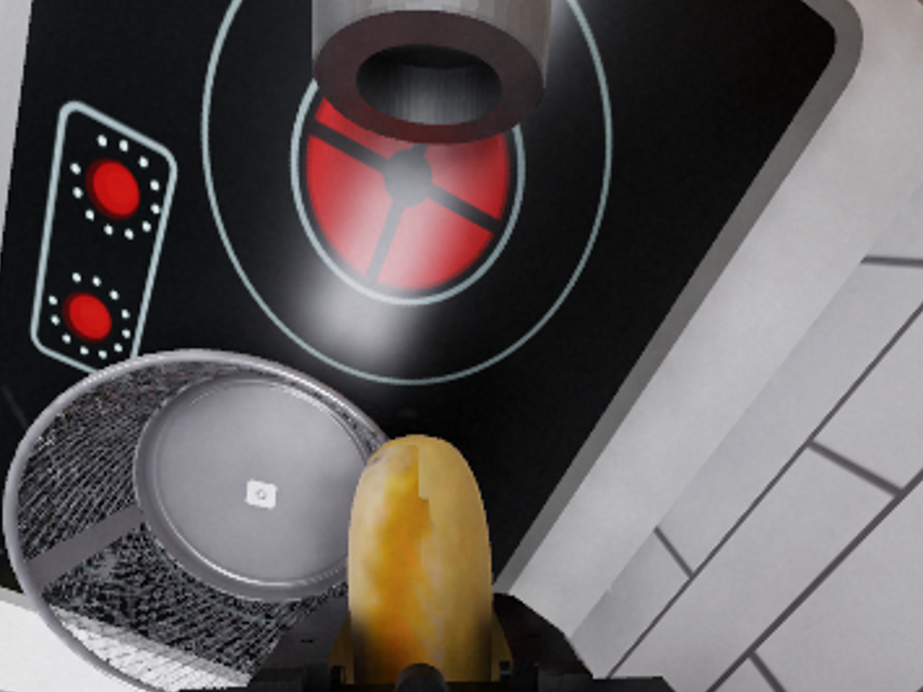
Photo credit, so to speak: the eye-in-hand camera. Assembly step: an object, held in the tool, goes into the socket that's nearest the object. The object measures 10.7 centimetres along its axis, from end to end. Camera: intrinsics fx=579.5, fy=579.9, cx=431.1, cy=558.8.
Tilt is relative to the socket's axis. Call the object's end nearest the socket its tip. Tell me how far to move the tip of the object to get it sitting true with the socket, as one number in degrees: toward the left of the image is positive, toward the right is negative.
-4°
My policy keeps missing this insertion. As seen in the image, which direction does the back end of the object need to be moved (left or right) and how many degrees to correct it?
Left, 4 degrees
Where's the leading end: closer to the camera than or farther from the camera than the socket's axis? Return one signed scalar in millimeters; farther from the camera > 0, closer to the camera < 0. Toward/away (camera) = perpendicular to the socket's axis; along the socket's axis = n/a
8
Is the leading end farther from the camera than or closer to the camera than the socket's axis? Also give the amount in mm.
Farther, 8 mm
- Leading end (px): [415, 434]
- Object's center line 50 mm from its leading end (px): [422, 632]
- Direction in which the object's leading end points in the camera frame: [-0.03, -0.98, -0.21]
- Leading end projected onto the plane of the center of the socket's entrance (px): [429, 111]
